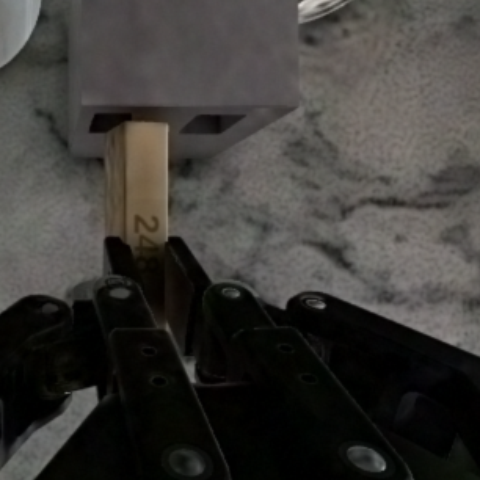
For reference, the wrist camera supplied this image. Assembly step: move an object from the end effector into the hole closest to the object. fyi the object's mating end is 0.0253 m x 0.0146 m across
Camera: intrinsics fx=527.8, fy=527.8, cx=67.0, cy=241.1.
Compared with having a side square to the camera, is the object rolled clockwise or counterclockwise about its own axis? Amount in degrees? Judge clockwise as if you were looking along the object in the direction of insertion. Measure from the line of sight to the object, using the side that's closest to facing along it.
clockwise, 17°
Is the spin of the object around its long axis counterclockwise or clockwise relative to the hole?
clockwise
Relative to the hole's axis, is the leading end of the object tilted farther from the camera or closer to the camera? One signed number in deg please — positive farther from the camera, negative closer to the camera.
-4
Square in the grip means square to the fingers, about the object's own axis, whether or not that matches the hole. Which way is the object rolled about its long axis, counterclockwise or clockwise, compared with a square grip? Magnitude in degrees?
clockwise, 7°
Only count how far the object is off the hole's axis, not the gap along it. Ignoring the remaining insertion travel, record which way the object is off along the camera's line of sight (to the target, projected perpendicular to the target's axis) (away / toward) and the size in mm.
Toward, 7.4 mm
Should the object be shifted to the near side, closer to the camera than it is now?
No
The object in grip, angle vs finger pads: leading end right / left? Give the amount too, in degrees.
right, 1°
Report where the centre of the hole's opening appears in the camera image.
[114, 123]
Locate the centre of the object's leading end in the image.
[134, 128]
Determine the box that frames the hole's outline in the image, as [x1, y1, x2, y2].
[87, 113, 145, 133]
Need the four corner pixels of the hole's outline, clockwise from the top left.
[94, 113], [145, 113], [131, 133], [87, 132]
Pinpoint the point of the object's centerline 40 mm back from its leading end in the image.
[132, 250]
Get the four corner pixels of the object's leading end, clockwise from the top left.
[103, 133], [124, 120], [168, 122], [142, 134]
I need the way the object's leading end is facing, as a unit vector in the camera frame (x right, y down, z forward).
[0.01, -1.00, -0.04]
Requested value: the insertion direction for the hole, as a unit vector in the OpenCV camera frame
[0.00, -1.00, 0.03]
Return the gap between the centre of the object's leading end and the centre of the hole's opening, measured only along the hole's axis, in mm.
3.4 mm
